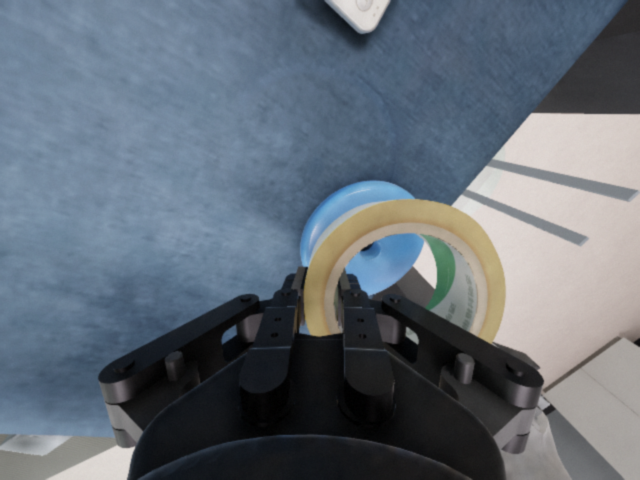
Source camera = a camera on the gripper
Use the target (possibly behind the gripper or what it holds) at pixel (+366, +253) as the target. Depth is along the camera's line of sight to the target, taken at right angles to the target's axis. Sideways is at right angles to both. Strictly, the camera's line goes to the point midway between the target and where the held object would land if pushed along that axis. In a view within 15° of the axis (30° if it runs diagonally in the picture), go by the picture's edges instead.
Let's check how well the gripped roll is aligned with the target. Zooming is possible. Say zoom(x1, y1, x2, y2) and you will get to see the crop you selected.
zoom(290, 140, 520, 370)
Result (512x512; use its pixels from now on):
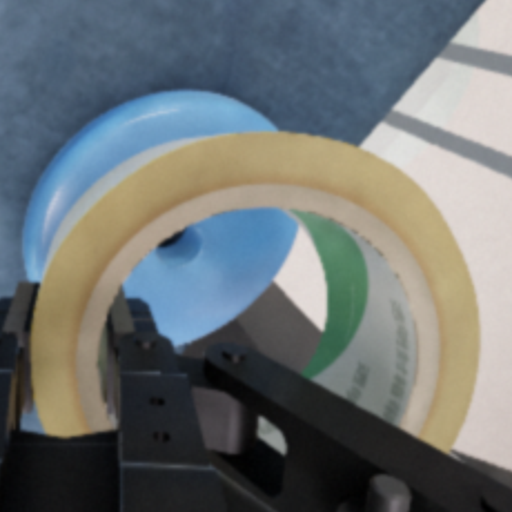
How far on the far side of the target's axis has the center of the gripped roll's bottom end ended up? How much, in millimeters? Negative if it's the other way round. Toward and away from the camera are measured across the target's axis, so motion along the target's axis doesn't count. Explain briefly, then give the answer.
Leading end at (206, 302), target at (169, 252)
Gap along the axis ≈ 25.4 mm
Pushed straight on, it lands at (177, 260)
Its miss has a component of 11.0 px away from the camera
Scale that way ≈ 2.11 px/mm
Offset = 11.0 / 2.11 = 5.2 mm
=> +5.2
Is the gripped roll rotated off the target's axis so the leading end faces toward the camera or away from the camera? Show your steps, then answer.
If it were straight, the gripped roll would be seen about 46° from end-on
It's seen about 22° from end-on
Its tail end leans 46 - 22 = 24° toward the camera, so its leading end points away from the camera
=> away
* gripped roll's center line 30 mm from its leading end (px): (233, 335)
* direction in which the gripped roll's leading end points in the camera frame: [0.02, -0.15, 0.99]
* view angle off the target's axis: 39 degrees
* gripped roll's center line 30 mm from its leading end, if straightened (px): (252, 367)
